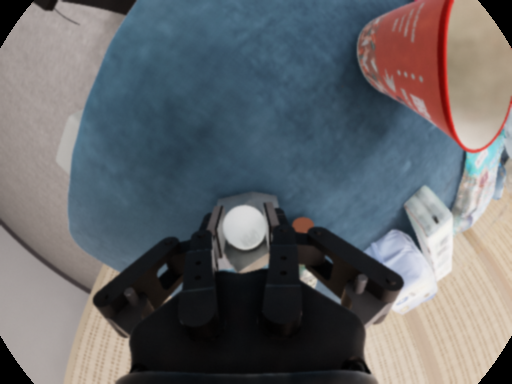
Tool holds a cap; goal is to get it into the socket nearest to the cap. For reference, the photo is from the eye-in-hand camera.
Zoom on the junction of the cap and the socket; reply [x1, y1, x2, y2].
[200, 180, 300, 280]
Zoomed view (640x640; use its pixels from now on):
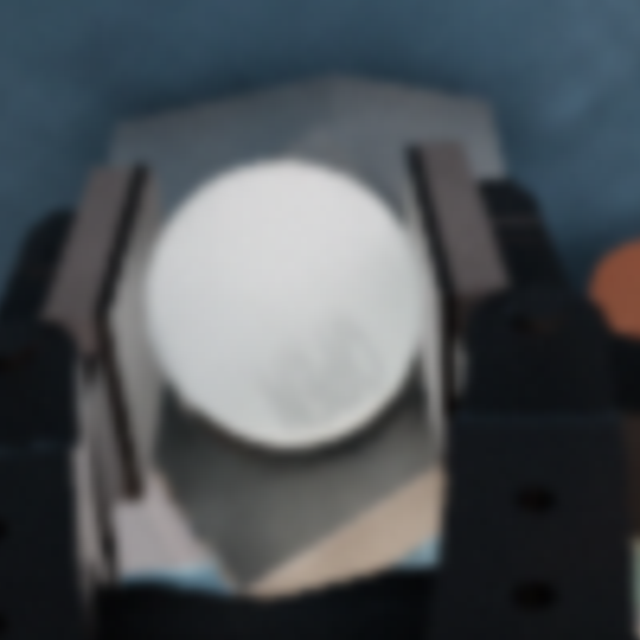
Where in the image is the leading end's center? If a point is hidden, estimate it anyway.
(291, 317)
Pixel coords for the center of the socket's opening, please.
(298, 350)
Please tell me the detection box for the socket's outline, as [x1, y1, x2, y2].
[173, 245, 426, 465]
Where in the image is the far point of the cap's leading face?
(256, 197)
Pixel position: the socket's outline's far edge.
(270, 250)
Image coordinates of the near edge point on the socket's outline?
(330, 460)
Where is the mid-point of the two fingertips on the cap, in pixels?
(283, 252)
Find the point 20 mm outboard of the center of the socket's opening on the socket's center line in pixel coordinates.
(273, 260)
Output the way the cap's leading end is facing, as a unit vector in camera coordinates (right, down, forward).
[0.01, 0.32, 0.95]
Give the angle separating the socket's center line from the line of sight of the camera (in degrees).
31 deg
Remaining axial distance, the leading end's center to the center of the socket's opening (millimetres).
7.4 mm
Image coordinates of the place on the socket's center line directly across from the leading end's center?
(289, 319)
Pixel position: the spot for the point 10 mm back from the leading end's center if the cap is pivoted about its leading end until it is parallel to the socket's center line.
(278, 271)
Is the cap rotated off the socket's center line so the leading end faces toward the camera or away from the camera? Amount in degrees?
away, 24 deg
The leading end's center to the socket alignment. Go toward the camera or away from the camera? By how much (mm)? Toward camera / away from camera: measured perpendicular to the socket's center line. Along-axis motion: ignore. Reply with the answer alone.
toward, 0.2 mm
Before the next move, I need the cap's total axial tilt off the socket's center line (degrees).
24 deg
